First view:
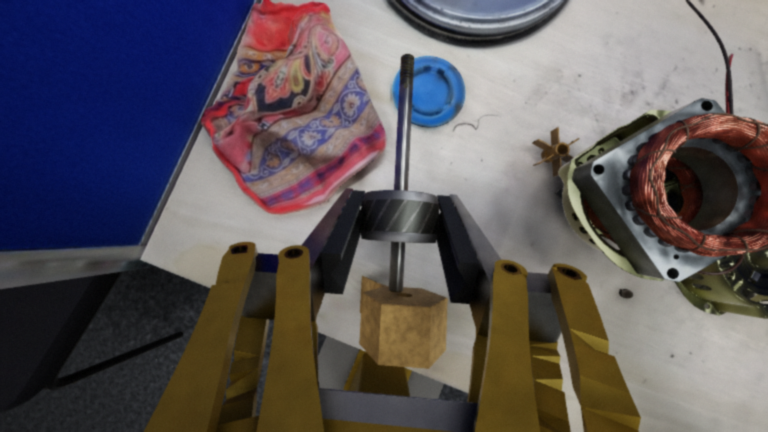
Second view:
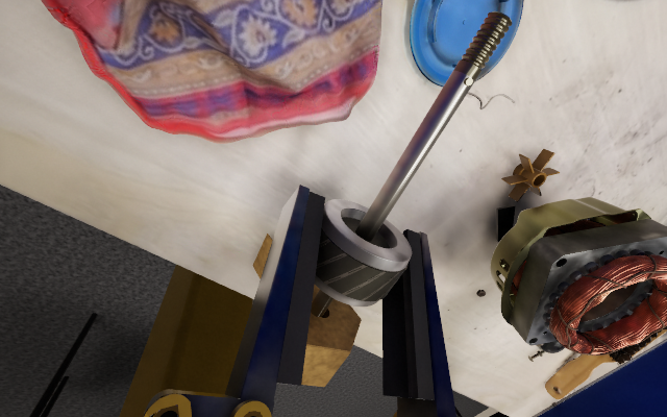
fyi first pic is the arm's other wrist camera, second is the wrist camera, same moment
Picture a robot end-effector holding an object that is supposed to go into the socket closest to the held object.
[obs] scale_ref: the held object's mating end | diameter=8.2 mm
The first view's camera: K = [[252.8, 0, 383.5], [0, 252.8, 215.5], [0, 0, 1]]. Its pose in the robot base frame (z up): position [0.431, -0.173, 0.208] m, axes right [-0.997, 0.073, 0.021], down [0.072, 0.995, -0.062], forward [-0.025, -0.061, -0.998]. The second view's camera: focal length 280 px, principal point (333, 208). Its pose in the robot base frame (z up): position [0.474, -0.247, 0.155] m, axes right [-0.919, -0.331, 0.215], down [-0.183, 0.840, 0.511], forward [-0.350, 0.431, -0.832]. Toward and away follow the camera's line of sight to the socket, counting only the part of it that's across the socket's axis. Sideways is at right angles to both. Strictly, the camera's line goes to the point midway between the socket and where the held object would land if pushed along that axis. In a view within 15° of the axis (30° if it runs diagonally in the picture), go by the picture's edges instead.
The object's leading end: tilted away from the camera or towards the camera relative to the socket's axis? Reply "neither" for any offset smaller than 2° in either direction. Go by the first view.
neither
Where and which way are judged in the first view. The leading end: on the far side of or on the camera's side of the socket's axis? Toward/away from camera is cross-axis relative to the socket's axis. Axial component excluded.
camera's side
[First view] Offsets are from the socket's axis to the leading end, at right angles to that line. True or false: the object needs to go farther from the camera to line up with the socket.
True
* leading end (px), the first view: (395, 290)
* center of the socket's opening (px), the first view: (404, 295)
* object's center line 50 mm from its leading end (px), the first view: (400, 203)
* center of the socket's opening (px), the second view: (322, 310)
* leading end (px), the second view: (316, 310)
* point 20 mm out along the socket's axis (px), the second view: (339, 284)
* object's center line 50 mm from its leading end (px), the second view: (364, 234)
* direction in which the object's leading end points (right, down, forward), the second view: [-0.45, 0.81, 0.38]
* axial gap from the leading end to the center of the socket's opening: 2.9 mm
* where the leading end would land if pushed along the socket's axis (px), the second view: (313, 314)
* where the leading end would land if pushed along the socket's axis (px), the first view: (395, 296)
